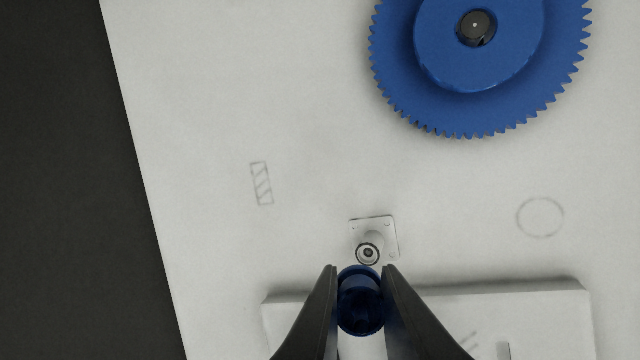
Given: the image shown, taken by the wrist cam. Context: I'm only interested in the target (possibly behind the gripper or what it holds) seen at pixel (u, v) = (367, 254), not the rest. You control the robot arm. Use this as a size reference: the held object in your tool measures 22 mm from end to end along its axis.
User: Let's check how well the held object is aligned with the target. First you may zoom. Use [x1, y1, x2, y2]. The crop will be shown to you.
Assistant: [300, 210, 450, 360]
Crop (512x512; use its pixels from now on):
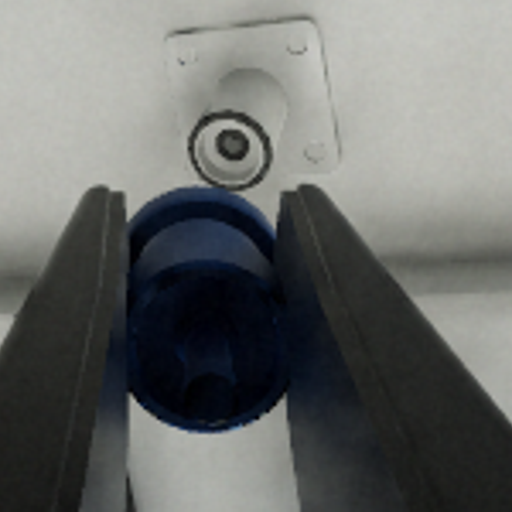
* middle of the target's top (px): (229, 152)
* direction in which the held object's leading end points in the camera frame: [0.07, -0.11, 0.99]
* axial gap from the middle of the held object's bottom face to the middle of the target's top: 19 mm
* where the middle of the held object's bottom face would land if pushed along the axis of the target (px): (232, 180)

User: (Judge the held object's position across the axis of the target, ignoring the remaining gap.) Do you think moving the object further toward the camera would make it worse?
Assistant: No

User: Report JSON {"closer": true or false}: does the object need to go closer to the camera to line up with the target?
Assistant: {"closer": true}

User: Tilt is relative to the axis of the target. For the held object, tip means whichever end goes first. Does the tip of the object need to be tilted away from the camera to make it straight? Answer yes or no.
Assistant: no

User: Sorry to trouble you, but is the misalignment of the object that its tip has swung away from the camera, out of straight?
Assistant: Yes

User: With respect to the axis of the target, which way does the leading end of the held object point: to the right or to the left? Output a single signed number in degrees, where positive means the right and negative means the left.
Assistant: -11

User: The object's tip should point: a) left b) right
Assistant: b

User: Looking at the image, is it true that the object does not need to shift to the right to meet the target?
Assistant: Yes

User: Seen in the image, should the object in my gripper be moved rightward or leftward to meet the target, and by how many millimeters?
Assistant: Leftward, 1 mm
